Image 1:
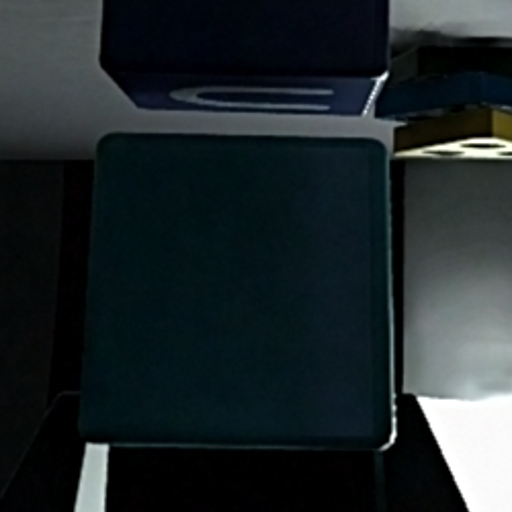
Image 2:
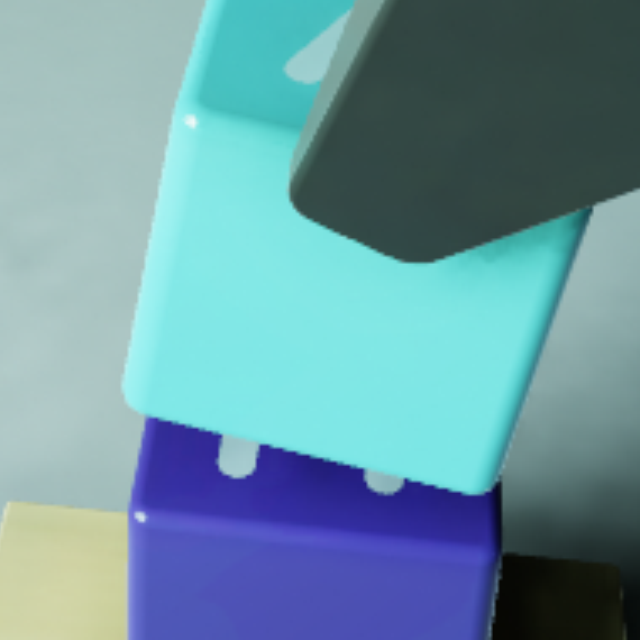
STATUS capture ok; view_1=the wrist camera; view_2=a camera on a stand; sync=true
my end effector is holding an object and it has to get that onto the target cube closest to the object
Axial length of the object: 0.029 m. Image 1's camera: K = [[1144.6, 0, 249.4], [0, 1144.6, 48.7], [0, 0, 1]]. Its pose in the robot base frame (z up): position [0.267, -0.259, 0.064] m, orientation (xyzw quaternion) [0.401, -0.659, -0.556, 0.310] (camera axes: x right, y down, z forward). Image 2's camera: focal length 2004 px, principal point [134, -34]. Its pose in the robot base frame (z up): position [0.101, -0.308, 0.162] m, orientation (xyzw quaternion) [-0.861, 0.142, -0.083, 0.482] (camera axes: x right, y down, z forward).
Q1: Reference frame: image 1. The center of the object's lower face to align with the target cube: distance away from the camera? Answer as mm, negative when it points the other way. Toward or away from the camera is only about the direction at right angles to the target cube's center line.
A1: 0
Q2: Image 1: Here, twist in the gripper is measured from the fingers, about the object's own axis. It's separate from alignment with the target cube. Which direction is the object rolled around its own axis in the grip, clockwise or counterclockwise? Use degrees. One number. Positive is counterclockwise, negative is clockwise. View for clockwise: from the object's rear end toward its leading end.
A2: -3
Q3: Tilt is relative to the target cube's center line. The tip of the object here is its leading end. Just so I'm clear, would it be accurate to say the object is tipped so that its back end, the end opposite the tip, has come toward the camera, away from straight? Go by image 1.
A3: Yes
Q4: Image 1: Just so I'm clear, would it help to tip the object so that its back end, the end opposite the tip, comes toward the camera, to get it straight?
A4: No
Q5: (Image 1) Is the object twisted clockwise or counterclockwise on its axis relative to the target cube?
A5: Clockwise
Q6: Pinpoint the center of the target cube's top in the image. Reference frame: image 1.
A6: [247, 97]
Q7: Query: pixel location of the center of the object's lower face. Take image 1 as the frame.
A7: [241, 164]
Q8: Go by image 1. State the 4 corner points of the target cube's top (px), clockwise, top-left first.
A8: [94, 70], [391, 79], [370, 118], [133, 111]
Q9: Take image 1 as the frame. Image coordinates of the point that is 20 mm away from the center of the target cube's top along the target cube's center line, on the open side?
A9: [240, 280]
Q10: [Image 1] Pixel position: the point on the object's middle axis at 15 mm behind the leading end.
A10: [238, 302]
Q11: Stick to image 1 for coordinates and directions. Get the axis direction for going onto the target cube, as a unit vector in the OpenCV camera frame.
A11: [0.04, -0.98, 0.19]
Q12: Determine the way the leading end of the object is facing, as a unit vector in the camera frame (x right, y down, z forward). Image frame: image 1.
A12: [0.02, -0.95, 0.32]
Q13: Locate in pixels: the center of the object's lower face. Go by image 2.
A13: [324, 331]
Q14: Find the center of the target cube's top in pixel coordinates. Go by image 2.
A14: [324, 403]
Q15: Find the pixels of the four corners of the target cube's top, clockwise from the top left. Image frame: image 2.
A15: [171, 271], [500, 304], [505, 559], [123, 516]
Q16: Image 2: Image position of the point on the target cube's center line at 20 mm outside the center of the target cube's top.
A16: [338, 213]
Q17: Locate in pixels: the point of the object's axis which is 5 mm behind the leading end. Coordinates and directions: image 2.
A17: [336, 286]
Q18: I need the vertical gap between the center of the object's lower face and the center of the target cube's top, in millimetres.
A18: 7
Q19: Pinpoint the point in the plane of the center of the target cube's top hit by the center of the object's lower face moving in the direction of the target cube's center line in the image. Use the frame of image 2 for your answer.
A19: [319, 399]
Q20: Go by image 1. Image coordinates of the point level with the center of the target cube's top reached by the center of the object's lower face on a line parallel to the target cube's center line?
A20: [244, 97]
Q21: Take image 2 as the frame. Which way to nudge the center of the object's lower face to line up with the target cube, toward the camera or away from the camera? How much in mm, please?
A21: 0 mm
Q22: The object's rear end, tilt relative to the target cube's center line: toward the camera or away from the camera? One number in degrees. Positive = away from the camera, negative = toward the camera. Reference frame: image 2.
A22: -1
